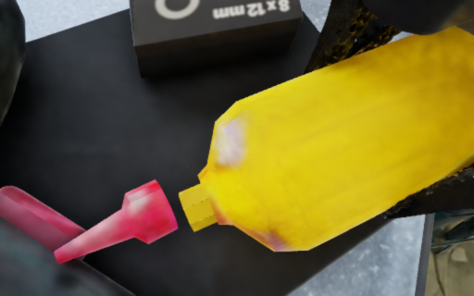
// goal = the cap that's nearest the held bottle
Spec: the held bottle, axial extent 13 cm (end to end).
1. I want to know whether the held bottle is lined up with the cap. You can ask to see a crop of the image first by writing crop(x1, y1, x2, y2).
crop(130, 116, 310, 296)
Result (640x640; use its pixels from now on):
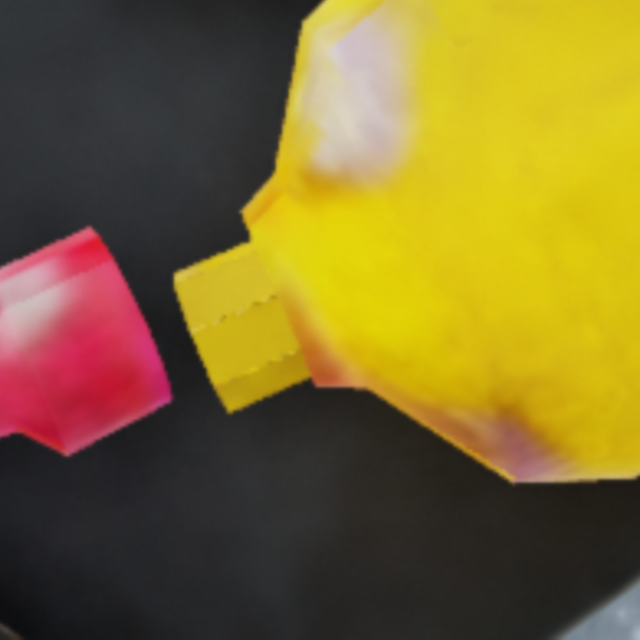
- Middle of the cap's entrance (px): x=127, y=315
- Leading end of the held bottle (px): x=201, y=342
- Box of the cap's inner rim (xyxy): [93, 240, 162, 390]
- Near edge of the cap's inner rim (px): x=136, y=309
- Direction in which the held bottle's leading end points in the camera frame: [-0.91, 0.38, -0.13]
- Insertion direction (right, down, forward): [-0.85, 0.37, -0.37]
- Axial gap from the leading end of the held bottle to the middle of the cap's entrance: 5.3 mm
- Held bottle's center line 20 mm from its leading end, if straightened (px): x=368, y=261
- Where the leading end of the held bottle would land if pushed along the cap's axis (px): x=152, y=365
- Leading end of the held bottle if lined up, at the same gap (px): x=174, y=293
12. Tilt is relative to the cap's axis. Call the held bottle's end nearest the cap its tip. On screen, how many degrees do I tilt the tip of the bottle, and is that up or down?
2°, down
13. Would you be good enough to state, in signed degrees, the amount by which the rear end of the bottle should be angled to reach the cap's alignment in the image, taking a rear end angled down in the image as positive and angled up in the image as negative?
-2°
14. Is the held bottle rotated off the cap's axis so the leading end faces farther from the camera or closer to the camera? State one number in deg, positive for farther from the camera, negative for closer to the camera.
14
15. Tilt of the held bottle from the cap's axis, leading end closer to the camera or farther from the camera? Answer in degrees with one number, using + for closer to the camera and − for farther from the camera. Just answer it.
-14
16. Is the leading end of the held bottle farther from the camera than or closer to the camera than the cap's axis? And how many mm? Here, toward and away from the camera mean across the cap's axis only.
Hard to tell from this view: somewhere between 6.0 mm closer and 5.0 mm farther. A closer look or another angle would help.
